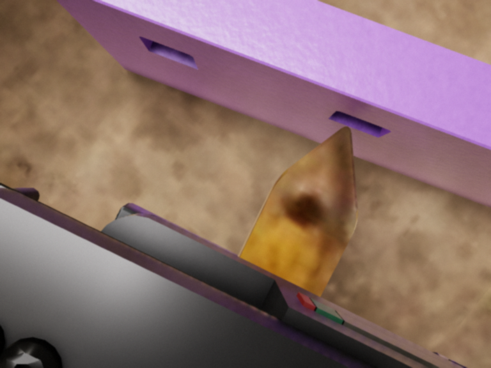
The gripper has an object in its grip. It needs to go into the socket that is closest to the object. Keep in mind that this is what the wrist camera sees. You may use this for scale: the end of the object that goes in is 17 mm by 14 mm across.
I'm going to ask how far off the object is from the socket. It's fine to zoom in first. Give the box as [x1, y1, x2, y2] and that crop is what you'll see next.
[190, 50, 480, 340]
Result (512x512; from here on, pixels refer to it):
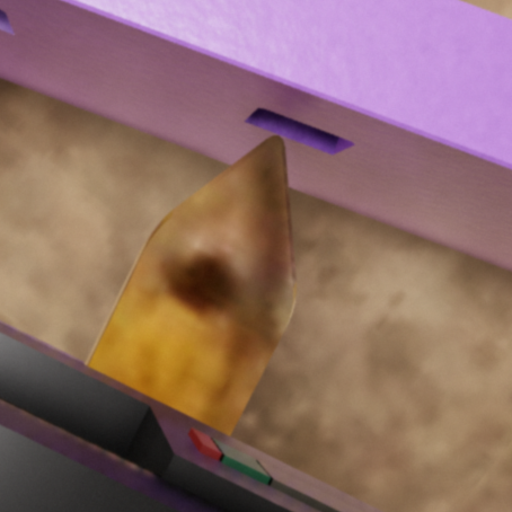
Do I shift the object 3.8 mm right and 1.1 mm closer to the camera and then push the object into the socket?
No. Tilt the object's back end 4° right and 8° farther from the camera, pivoting on its leading end. Then make that move, and slide it straight in.
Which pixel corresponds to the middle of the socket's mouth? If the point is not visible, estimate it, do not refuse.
[297, 132]
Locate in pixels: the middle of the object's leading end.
[271, 144]
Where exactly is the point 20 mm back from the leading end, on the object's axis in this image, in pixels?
[227, 238]
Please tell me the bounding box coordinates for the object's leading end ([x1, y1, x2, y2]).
[254, 130, 289, 156]
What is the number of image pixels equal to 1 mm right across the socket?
5.4
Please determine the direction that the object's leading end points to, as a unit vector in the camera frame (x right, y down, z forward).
[0.44, -0.89, 0.14]
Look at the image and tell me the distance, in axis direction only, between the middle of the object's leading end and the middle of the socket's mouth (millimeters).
3.5
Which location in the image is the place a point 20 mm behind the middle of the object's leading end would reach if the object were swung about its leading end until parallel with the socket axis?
[233, 242]
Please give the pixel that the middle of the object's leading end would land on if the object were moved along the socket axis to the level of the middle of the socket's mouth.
[277, 126]
